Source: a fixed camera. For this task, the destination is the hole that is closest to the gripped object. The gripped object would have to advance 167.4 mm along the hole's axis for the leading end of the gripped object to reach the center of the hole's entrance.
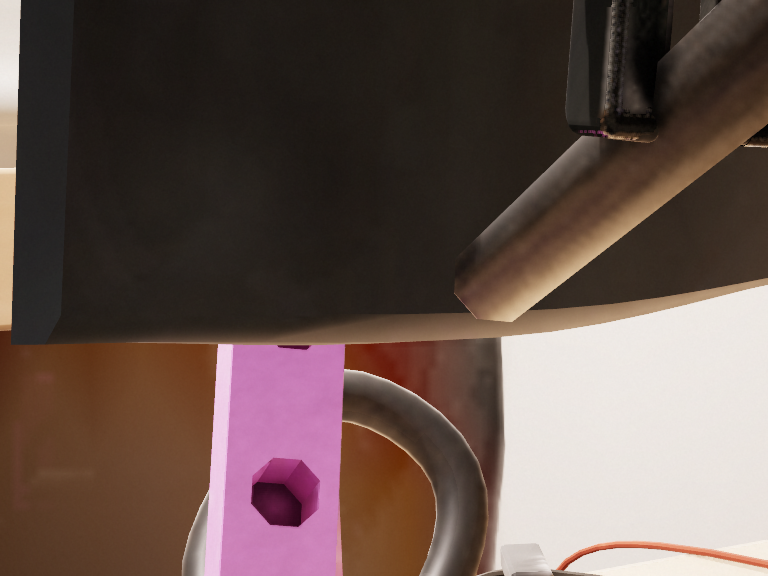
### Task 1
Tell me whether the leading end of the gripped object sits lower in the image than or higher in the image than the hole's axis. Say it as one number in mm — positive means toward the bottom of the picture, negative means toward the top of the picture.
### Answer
0.4
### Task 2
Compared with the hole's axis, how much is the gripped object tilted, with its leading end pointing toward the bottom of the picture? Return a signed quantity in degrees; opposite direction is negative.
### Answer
-5
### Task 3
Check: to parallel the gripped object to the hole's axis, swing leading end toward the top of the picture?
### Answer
no
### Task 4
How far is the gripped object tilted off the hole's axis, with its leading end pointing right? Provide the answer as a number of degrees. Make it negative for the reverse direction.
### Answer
-1
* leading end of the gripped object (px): x=492, y=281
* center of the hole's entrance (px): x=285, y=492
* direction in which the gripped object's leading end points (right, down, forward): [-0.21, 0.22, 0.95]
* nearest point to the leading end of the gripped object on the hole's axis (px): x=445, y=276
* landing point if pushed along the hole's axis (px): x=319, y=495
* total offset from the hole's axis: 8.0 mm
